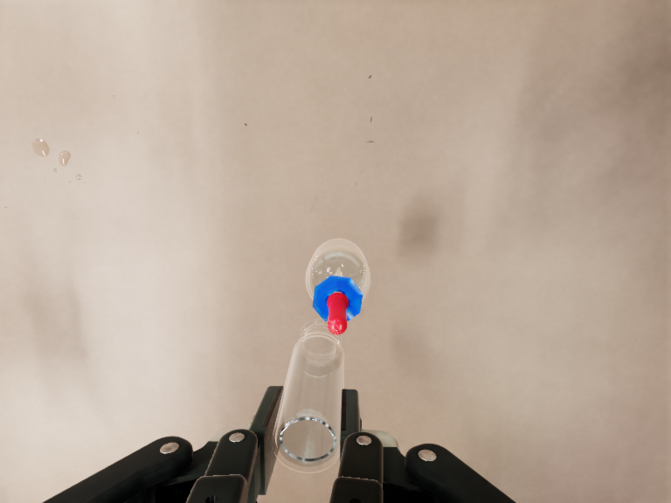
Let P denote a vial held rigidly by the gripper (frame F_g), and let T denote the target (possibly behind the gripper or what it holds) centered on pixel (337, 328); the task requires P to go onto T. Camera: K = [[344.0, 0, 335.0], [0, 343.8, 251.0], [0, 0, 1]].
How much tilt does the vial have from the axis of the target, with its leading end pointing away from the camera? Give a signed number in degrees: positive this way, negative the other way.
-6
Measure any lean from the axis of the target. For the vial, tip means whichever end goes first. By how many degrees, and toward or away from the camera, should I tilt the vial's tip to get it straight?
6 degrees, away from the camera.
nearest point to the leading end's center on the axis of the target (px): (336, 341)
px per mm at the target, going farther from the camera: 1.5
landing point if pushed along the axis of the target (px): (322, 323)
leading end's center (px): (320, 335)
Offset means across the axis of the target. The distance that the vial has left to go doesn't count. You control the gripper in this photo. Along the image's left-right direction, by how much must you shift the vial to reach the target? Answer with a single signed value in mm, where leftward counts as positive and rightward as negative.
-9.3 mm
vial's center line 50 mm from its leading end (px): (312, 400)
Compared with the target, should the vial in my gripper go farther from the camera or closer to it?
It should go farther from the camera.
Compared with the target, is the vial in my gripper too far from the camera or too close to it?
It's too close to the camera.
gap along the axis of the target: 16.0 mm
